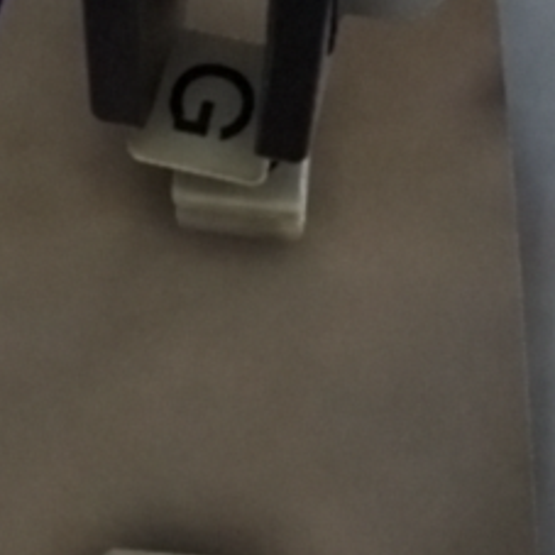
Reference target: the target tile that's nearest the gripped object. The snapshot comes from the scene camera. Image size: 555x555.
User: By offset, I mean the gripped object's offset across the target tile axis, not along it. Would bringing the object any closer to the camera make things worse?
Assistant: Yes
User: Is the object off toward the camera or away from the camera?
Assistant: toward the camera
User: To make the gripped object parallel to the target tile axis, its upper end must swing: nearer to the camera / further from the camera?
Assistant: further
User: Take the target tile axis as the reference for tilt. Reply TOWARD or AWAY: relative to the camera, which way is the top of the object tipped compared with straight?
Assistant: TOWARD
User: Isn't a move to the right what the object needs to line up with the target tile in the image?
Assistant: Yes
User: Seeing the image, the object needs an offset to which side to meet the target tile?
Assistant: The right
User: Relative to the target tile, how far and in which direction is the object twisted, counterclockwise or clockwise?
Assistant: It's twisted 7.2° clockwise.
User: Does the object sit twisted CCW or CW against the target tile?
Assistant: It sits twisted 7.2° CW.
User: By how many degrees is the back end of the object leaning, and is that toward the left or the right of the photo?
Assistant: 5.2°, toward the left.
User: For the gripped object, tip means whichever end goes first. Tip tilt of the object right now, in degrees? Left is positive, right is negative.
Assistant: -5.2°
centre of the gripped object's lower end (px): (212, 107)
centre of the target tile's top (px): (244, 142)
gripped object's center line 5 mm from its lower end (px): (209, 99)
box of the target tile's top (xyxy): [170, 85, 312, 204]
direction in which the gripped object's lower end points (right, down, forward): [0.01, 0.21, 0.98]
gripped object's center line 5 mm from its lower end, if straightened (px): (213, 85)
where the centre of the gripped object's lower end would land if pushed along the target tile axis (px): (210, 147)
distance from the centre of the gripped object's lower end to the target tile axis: 5.1 mm
